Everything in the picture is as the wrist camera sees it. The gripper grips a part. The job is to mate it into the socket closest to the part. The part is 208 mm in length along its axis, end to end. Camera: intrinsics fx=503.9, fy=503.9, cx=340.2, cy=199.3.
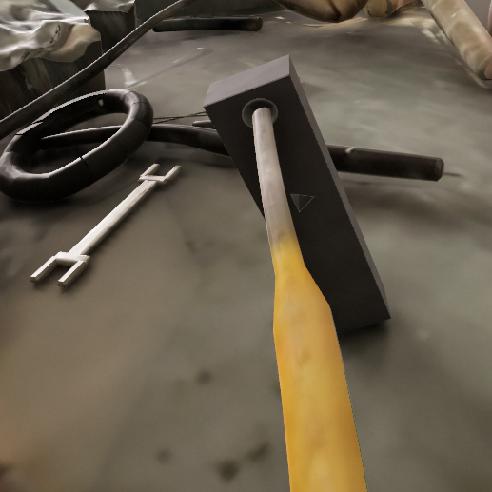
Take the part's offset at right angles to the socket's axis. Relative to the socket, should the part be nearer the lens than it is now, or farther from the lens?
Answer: Farther
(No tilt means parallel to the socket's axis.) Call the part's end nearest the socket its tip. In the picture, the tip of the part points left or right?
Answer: left
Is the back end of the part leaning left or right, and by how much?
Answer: Right, 8°
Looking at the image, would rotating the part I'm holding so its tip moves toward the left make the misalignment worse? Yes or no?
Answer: Yes
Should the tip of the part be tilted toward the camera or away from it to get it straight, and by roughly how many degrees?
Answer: Away from the camera, 8°
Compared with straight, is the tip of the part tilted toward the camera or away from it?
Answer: The tip is tilted 8° toward the camera.
